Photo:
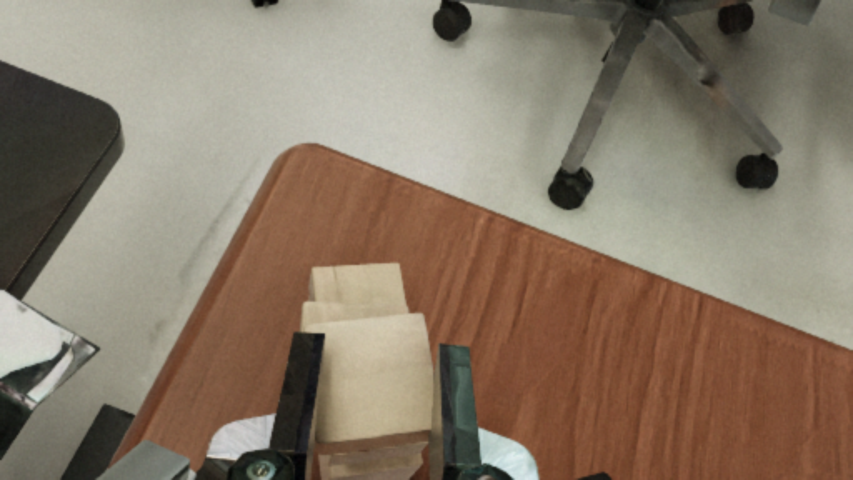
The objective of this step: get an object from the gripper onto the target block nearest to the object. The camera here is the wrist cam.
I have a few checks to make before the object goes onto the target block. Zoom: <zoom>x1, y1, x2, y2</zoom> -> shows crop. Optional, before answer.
<zoom>190, 200, 470, 480</zoom>
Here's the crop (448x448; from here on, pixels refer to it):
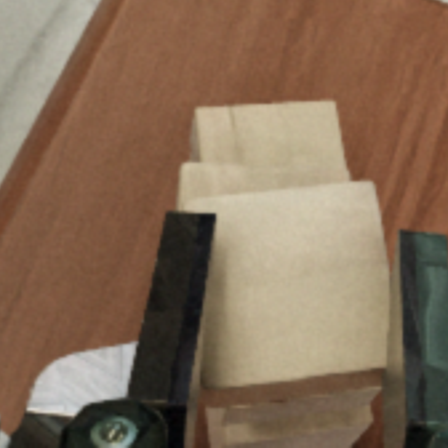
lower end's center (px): [286, 305]
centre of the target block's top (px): [267, 247]
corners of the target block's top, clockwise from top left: [180, 158], [351, 165], [358, 339], [174, 337]
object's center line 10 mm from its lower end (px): [289, 287]
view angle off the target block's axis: 21°
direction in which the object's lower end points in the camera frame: [-0.11, 0.46, 0.88]
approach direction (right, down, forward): [-0.20, 0.47, 0.86]
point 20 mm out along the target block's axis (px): [283, 202]
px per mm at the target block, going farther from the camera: 5.7
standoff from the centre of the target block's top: 5 mm
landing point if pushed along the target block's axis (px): [282, 314]
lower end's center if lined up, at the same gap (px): [271, 237]
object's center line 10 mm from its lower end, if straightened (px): [295, 286]
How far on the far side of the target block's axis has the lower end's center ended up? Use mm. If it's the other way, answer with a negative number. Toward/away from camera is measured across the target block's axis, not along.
-10
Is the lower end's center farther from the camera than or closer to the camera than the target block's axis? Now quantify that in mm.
closer, 10 mm
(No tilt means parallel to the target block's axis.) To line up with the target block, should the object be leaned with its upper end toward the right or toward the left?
Its upper end should be leaned toward the right.
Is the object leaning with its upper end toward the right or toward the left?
Its upper end is leaning toward the left.
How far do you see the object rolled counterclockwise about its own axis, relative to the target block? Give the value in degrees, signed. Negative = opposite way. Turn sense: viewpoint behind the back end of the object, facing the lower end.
+7
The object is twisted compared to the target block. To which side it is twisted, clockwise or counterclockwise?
Counterclockwise
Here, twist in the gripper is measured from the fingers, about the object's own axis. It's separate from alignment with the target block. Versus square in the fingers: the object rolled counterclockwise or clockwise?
counterclockwise
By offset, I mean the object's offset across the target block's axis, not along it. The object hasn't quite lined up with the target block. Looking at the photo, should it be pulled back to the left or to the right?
It should be pulled back to the left.
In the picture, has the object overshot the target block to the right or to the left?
It has overshot to the right.
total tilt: 5°
